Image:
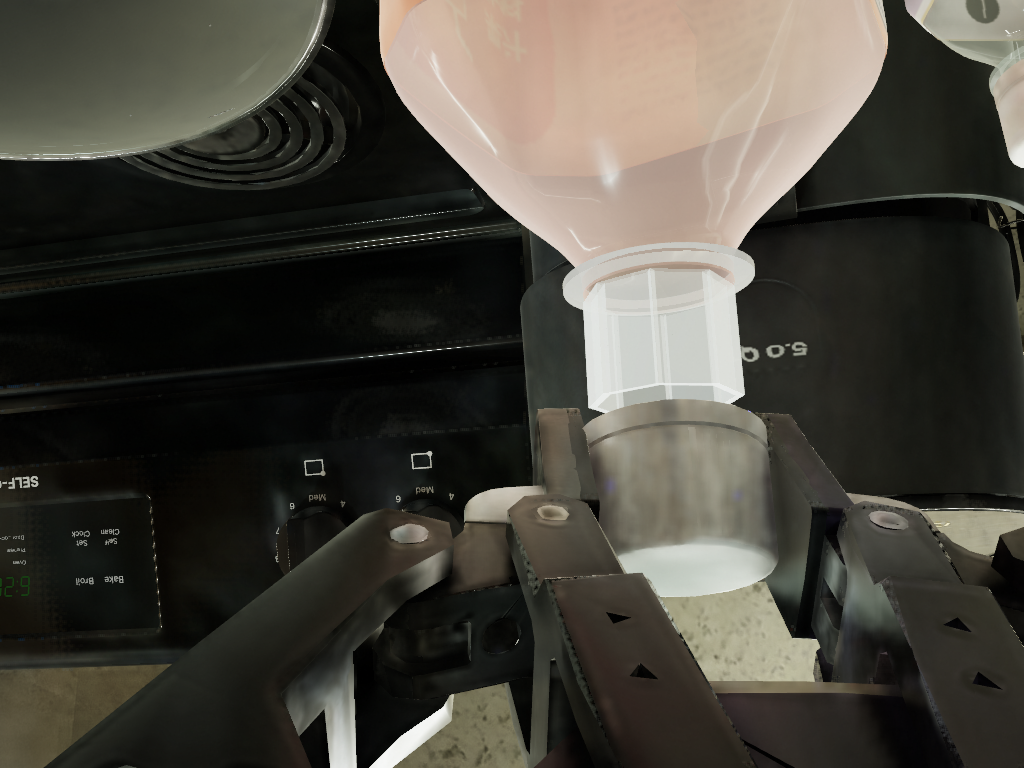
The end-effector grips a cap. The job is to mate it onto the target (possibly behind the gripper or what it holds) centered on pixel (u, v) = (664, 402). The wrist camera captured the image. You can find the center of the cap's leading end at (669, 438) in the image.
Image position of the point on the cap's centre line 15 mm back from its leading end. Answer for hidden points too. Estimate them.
(676, 522)
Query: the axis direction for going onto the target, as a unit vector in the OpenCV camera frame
[-0.04, -0.96, 0.26]
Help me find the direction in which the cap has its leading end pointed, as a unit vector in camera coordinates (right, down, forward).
[0.00, -0.88, 0.48]
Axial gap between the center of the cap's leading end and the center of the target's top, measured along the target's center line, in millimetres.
6.7 mm
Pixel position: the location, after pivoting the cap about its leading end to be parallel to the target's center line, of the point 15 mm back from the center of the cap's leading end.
(676, 527)
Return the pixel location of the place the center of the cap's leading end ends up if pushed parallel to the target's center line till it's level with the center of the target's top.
(665, 399)
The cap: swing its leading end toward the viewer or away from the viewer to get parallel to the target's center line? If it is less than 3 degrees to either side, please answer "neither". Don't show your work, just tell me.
toward
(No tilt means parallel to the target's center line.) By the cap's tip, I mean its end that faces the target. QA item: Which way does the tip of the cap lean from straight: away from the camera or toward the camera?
The tip leans 13° away from the camera.
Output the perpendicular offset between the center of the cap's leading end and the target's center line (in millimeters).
2.0 mm
